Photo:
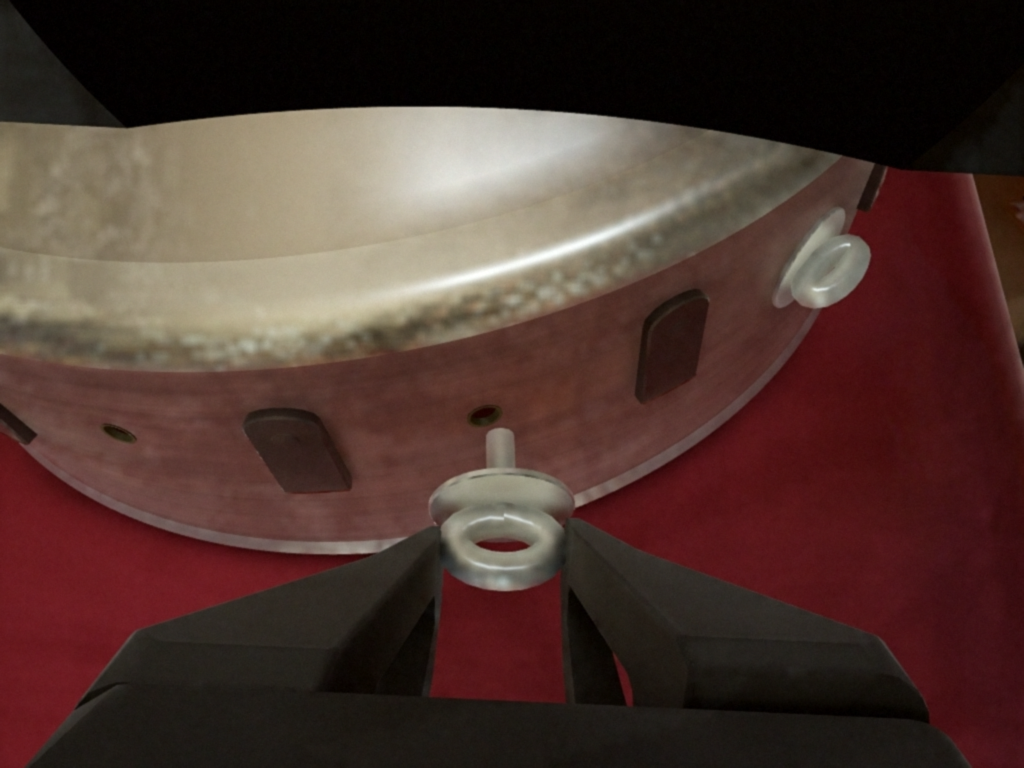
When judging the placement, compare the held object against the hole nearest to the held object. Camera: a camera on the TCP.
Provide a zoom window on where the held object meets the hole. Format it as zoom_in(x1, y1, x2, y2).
zoom_in(370, 300, 660, 590)
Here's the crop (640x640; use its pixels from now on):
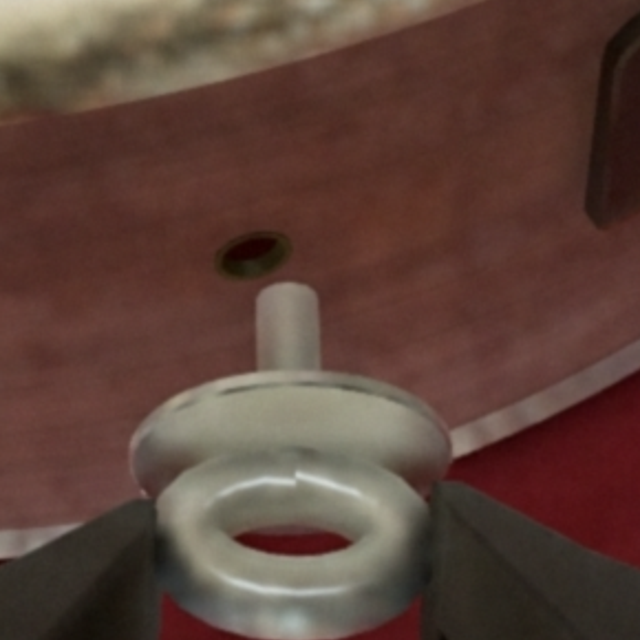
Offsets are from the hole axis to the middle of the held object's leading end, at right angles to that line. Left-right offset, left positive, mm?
-2 mm
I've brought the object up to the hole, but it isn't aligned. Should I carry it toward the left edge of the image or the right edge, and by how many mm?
The left edge, 2 mm
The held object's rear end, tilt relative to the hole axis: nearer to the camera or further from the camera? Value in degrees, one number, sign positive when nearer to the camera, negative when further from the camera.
3.1
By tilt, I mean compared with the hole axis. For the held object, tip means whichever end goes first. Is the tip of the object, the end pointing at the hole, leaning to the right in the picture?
Yes
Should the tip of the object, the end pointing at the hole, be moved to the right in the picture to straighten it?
No
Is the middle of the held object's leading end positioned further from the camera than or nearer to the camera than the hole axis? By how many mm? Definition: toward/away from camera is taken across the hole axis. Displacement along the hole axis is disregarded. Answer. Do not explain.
nearer, 8 mm
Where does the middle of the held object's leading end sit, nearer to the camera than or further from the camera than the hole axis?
nearer
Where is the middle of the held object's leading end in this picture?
(287, 299)
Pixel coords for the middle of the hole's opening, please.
(253, 258)
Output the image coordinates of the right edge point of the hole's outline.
(284, 249)
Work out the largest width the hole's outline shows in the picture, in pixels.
64 px
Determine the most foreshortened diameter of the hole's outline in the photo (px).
34 px
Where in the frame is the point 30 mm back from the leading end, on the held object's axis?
(295, 618)
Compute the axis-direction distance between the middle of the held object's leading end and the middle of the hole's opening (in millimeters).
10 mm
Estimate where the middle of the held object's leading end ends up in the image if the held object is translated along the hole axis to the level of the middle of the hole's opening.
(260, 209)
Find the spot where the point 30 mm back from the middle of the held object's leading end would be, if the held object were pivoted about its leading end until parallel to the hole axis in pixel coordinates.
(378, 610)
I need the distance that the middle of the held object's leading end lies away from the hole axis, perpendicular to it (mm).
8 mm
